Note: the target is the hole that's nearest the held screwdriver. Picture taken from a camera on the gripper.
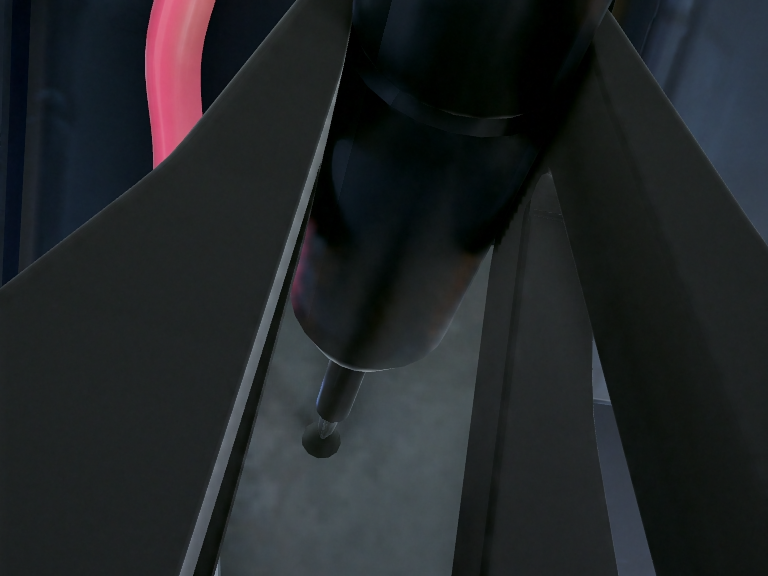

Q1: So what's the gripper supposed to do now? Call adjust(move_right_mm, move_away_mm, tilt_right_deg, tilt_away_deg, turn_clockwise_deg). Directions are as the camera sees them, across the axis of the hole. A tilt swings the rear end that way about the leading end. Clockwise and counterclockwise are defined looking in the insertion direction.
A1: adjust(-0.1, -0.1, 1, -1, 0)
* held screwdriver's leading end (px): [322, 436]
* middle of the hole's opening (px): [321, 439]
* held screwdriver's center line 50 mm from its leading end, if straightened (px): [399, 241]
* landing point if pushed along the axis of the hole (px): [321, 439]
